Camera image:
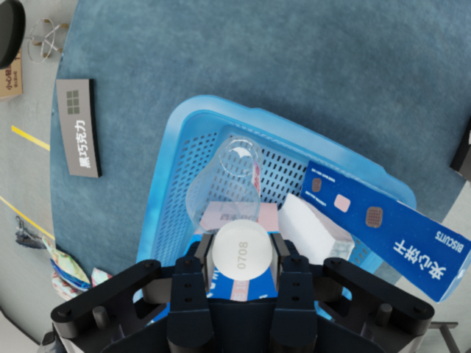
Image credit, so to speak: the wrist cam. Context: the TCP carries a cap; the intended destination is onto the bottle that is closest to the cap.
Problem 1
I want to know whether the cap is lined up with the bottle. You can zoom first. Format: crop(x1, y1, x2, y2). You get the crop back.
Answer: crop(160, 160, 340, 340)
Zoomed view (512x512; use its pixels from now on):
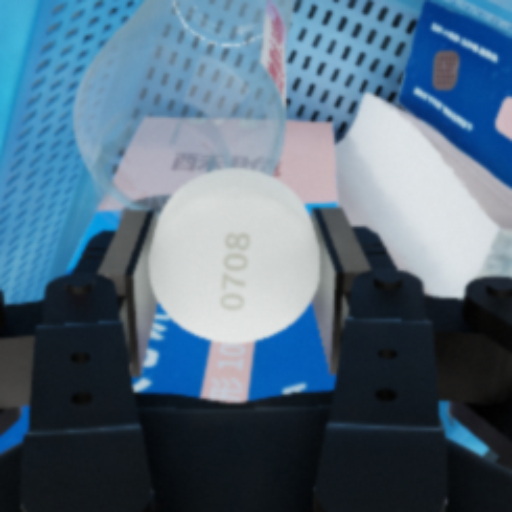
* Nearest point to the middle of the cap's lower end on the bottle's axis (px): (146, 208)
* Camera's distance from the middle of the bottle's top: 16.0 cm
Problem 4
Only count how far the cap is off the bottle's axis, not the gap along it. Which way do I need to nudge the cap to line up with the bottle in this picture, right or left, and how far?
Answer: Left, 21.2 mm
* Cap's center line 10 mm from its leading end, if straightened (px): (229, 268)
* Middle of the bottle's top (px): (151, 196)
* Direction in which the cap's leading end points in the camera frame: [0.02, -0.12, 0.99]
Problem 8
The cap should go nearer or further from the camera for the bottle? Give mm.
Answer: Nearer, 2.3 mm.
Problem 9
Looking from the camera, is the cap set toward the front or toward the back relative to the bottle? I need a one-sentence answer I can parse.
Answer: It is set toward the back.
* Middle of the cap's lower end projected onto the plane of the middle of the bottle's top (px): (236, 228)
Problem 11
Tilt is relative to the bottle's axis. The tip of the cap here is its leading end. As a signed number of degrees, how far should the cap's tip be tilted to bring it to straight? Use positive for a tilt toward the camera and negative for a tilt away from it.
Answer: +15°
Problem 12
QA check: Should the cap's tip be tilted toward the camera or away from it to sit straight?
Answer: The tip should be tilted 15° toward the camera.
